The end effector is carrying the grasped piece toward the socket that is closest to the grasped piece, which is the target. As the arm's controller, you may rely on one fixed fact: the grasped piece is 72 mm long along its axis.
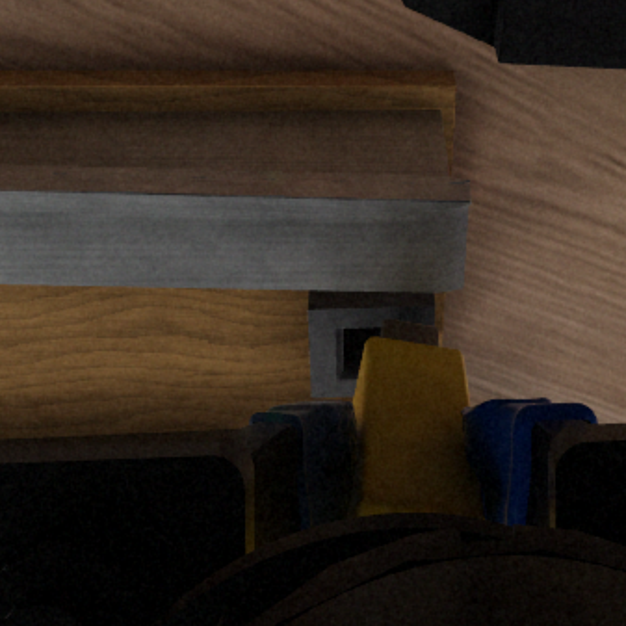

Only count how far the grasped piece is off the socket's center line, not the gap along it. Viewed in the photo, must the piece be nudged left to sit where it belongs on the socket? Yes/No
Yes
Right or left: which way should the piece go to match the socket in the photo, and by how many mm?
Left, 7.5 mm
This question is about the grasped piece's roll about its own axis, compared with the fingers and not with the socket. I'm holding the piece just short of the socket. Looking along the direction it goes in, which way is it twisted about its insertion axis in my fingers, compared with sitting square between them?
Clockwise
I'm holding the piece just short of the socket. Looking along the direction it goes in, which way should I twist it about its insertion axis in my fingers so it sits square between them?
Counterclockwise
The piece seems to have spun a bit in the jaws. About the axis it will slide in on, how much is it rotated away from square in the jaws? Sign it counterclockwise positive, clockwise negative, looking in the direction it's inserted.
-12°
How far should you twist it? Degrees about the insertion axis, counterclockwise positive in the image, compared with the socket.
+11
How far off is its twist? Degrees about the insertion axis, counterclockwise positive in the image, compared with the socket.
-11
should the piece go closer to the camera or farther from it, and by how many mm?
farther from the camera, 7.4 mm
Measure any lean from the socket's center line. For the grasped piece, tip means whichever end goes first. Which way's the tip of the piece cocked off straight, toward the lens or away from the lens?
Away
